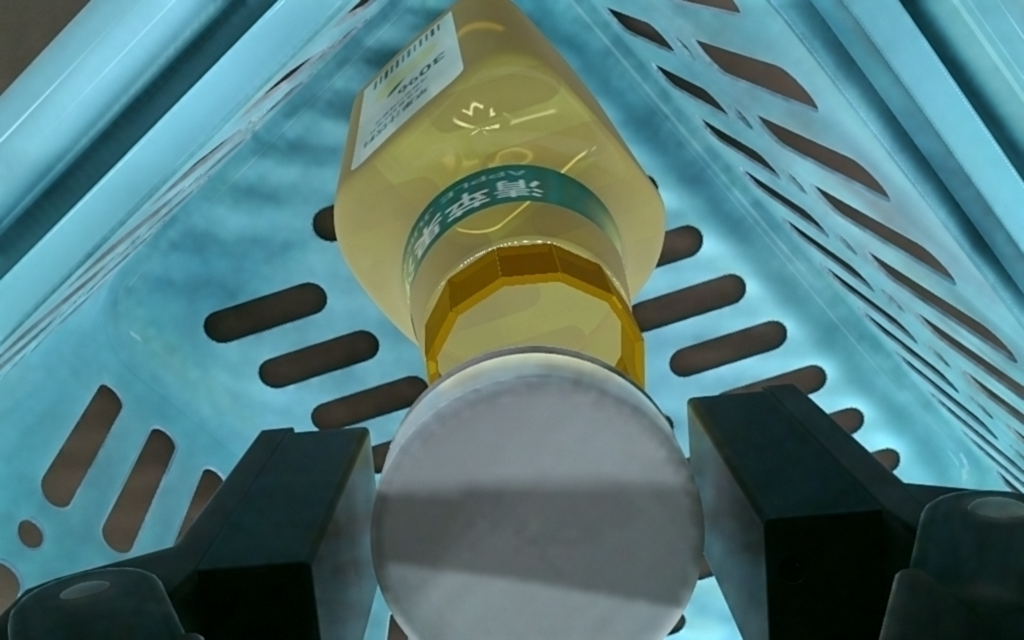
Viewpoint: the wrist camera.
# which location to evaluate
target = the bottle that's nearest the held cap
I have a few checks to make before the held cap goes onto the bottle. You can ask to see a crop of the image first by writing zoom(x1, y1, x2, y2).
zoom(290, 20, 910, 640)
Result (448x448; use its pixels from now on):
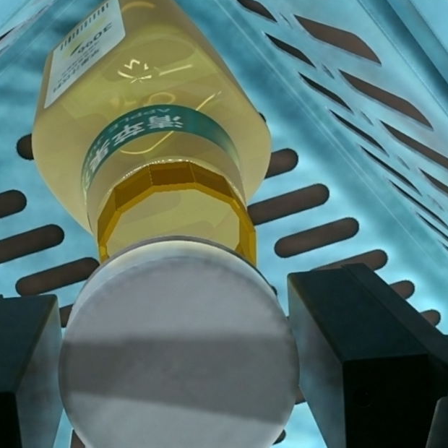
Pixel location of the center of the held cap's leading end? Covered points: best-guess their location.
(176, 342)
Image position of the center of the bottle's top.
(178, 257)
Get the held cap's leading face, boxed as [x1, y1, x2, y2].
[66, 234, 286, 445]
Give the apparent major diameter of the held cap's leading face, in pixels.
219 px
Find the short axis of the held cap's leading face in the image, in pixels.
209 px
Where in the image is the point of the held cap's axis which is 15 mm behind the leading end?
(178, 373)
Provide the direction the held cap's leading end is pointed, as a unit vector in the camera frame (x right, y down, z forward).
[0.00, -0.16, 0.99]
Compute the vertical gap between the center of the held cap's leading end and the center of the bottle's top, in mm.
24 mm
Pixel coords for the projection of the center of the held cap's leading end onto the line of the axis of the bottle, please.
(192, 319)
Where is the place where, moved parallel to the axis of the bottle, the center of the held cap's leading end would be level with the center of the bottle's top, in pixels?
(164, 277)
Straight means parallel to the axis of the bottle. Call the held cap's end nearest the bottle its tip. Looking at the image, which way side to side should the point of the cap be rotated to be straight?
Left
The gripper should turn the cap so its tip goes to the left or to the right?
So the tip goes to the left.
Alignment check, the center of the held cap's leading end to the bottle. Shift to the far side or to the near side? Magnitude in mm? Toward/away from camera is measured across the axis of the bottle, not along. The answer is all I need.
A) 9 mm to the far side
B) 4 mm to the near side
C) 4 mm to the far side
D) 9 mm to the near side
B
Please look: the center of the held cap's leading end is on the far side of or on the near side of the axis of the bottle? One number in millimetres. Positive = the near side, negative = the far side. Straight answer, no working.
-4
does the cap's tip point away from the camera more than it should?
yes
